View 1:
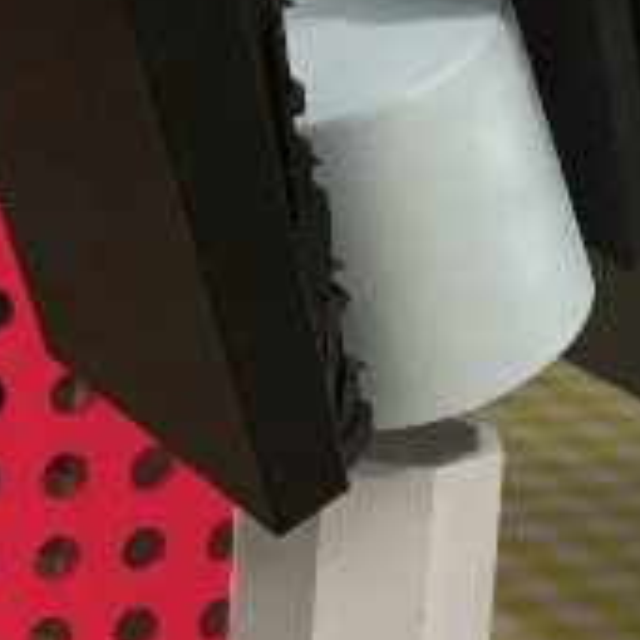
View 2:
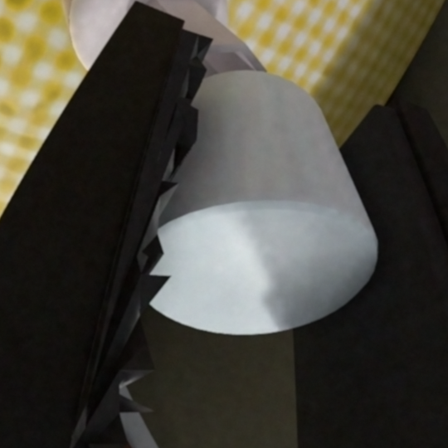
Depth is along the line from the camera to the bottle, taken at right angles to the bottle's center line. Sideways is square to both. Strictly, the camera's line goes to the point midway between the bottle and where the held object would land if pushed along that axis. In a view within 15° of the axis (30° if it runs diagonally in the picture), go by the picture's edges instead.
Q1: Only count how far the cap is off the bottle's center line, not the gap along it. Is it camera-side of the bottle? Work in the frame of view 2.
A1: No.

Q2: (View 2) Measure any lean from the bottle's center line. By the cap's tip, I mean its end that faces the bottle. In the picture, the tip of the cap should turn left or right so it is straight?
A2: left

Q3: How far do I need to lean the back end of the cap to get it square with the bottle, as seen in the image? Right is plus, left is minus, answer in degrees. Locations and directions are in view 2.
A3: 20°

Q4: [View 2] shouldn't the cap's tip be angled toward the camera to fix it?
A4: yes
